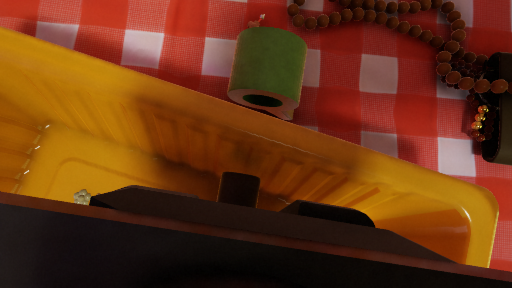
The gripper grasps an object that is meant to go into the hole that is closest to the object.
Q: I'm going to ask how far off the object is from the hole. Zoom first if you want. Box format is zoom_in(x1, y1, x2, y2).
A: zoom_in(150, 60, 350, 260)
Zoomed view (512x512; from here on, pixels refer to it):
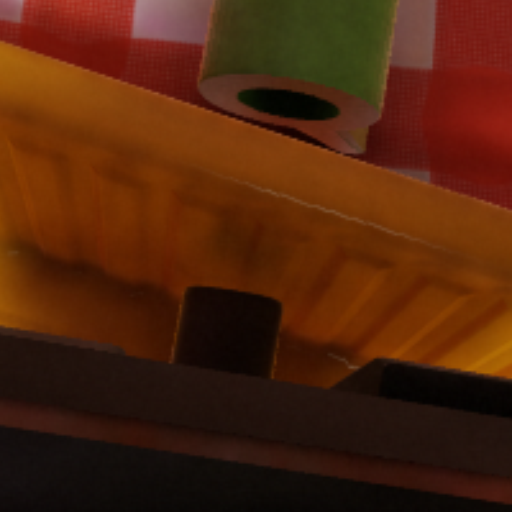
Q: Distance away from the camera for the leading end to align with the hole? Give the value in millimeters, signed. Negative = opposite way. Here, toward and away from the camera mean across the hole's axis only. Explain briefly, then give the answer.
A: Leading end at (234, 292), hole at (288, 105)
Gap along the axis ≈ 38.6 mm
Pushed straight in, it lands at (268, 93)
Its miss has a component of 8.0 px towards the camera
Scale that way ≈ 1.36 px/mm
Offset = 8.0 / 1.36 = 5.9 mm
=> 5.9
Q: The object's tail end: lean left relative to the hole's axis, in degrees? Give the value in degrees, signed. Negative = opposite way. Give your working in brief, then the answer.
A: Leading end at (234, 292)
10 mm back along its center line: (225, 346)
If it were straight, that would be at (225, 346)
The difference has a component of 0.2 px right
At about 5.43 px/mm, that's 0.2 / 5.43 = 0.0 mm
Its tail end leans asin(0.0 / 10) = 0° that way
=> 0
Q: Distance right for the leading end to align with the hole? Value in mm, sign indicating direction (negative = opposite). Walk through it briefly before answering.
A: Leading end at (234, 292), hole at (288, 105)
Gap along the axis ≈ 38.6 mm
Pushed straight in, it lands at (268, 93)
Its miss has a component of 21.5 px left
Scale that way ≈ 5.1 px/mm
Offset = 21.5 / 5.1 = 4.2 mm
=> 4.2
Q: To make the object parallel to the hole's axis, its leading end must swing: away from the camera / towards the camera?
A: towards
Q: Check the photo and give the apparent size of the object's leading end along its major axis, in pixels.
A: 101 px
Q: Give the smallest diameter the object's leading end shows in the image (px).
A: 7 px
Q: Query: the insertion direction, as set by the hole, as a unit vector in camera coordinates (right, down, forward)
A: [0.16, -0.98, 0.11]
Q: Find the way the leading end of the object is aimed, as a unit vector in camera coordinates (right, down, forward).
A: [0.16, -0.97, 0.17]
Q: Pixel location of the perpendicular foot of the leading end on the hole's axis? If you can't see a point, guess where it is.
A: (256, 296)
